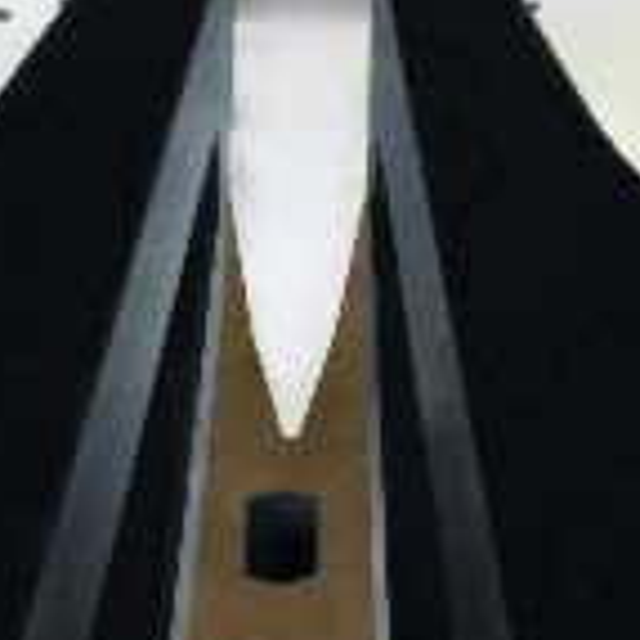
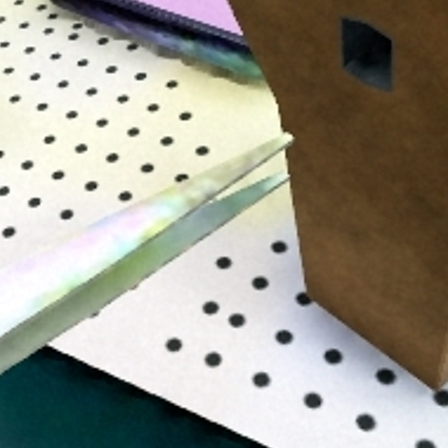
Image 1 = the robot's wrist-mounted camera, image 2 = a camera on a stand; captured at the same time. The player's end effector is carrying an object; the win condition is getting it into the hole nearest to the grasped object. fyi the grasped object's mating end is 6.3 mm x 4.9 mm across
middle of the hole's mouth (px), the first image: (281, 536)
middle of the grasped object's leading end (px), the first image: (291, 399)
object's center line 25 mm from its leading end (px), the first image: (294, 318)
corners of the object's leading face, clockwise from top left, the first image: (284, 363), (301, 363), (298, 436), (282, 436)
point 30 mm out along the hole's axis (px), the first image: (287, 397)
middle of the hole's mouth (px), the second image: (366, 53)
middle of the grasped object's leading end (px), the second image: (288, 156)
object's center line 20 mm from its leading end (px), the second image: (151, 232)
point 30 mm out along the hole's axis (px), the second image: (162, 196)
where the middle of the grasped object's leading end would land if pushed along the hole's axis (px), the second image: (361, 103)
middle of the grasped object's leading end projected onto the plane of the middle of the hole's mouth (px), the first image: (289, 454)

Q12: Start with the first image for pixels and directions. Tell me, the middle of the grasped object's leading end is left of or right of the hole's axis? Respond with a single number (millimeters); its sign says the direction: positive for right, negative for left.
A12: +0.4

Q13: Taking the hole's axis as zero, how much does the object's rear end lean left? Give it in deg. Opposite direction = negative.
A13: 0

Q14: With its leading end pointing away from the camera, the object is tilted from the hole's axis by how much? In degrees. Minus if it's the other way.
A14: +9

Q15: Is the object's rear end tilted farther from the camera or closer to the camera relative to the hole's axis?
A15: closer

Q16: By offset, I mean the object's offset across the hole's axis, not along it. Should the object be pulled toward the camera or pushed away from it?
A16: pulled

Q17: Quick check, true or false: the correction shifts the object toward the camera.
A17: True
